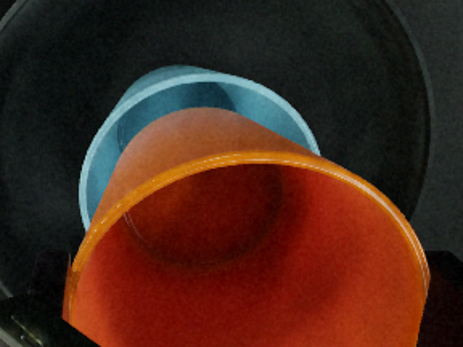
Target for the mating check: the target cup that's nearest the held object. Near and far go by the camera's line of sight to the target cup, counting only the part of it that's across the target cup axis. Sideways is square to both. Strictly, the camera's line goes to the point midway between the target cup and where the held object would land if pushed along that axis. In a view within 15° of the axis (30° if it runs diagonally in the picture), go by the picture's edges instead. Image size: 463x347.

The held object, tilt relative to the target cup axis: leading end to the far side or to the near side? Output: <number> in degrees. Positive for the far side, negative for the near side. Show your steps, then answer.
Leading end at (198, 190)
50 mm back along its center line: (221, 258)
If it were straight, that would be at (221, 255)
The difference has a component of 2.7 px to the far side
At about 3.54 px/mm, that's 2.7 / 3.54 = 0.8 mm
Its tail end leans asin(0.8 / 50) = 1° that way, so its leading end points to the near side
Answer: -1
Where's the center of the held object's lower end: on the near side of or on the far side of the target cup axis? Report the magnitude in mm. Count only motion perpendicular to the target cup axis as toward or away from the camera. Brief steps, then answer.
Leading end at (198, 190), target cup at (200, 196)
Gap along the axis ≈ 1.4 mm
Pushed straight in, it lands at (197, 189)
Its miss has a component of 8.5 px to the near side
Scale that way ≈ 2.92 px/mm
Offset = 8.5 / 2.92 = 2.9 mm
Answer: 2.9 mm to the near side
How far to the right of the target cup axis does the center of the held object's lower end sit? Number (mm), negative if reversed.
-0.1
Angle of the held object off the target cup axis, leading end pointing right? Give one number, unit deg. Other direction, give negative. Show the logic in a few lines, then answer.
Leading end at (198, 190)
50 mm back along its center line: (221, 258)
If it were straight, that would be at (221, 255)
The difference has a component of 1.1 px left
At about 3.99 px/mm, that's 1.1 / 3.99 = 0.3 mm
Its tail end leans asin(0.3 / 50) = 0° that way
Answer: 0
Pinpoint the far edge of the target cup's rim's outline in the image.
(234, 292)
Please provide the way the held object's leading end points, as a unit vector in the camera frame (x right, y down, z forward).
[0.04, -0.41, 0.91]
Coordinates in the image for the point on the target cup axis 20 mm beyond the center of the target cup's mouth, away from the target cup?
(208, 219)
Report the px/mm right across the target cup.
3.2
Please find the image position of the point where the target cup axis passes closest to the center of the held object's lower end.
(201, 198)
